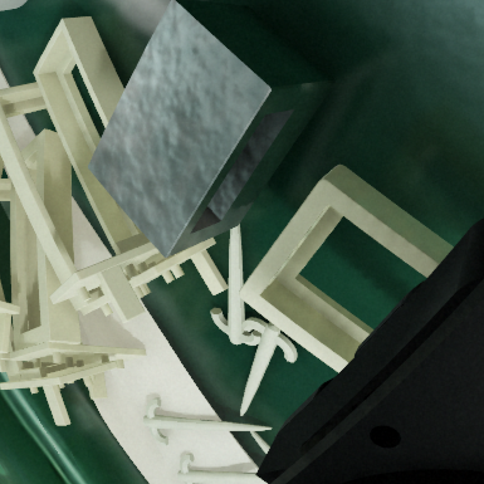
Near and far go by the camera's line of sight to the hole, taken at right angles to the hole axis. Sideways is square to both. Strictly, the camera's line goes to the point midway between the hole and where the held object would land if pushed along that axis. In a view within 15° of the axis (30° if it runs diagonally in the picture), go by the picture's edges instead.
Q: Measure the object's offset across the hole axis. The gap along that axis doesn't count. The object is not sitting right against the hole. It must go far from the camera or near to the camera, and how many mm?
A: Far from the camera, by 9.4 mm.

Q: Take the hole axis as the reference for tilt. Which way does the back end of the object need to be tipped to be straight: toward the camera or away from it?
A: The back end needs to be tipped toward the camera.

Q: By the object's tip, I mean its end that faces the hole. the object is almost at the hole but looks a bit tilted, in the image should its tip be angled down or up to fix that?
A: its tip should be angled up.

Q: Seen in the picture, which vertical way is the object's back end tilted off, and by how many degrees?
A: Up, 5°

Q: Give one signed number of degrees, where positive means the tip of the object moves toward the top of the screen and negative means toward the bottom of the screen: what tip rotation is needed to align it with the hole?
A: 5

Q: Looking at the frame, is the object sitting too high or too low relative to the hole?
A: Too low

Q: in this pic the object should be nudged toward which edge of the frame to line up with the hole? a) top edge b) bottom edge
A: a

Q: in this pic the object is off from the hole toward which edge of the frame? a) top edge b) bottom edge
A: b
